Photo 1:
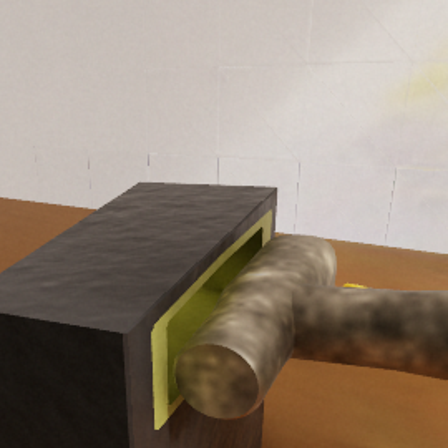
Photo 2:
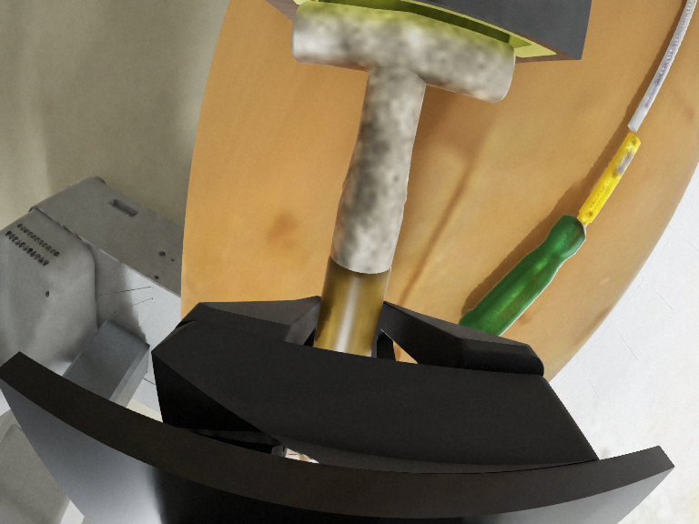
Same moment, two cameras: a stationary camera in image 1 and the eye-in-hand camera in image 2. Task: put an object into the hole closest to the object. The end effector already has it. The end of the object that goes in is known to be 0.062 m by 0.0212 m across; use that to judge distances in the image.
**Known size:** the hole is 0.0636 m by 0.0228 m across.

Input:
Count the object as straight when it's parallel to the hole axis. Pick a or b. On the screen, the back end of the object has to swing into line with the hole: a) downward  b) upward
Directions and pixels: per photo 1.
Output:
a

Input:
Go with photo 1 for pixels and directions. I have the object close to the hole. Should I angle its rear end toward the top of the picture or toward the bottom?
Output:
Bottom

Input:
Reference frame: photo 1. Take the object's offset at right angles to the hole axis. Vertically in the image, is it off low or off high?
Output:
Low

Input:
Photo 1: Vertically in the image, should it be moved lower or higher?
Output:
Higher

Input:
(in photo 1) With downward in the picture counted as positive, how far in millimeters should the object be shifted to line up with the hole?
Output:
-1.6 mm

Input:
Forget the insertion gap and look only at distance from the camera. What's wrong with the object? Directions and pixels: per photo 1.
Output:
Too close to the camera.

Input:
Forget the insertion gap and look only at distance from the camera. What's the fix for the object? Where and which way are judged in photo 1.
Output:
Move it away from the camera.

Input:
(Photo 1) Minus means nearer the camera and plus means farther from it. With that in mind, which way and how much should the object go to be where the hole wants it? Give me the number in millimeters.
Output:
+2.6 mm
